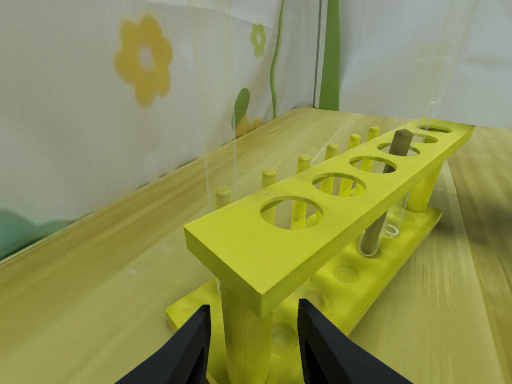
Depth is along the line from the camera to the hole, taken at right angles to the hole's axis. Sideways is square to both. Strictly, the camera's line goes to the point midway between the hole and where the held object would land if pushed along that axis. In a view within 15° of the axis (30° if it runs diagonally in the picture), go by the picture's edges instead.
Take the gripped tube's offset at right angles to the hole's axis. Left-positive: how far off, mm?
6.3 mm
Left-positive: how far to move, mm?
-6.3 mm
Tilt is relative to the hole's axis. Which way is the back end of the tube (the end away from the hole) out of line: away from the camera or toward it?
Away from the camera
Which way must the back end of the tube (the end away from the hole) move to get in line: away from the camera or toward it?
Toward it
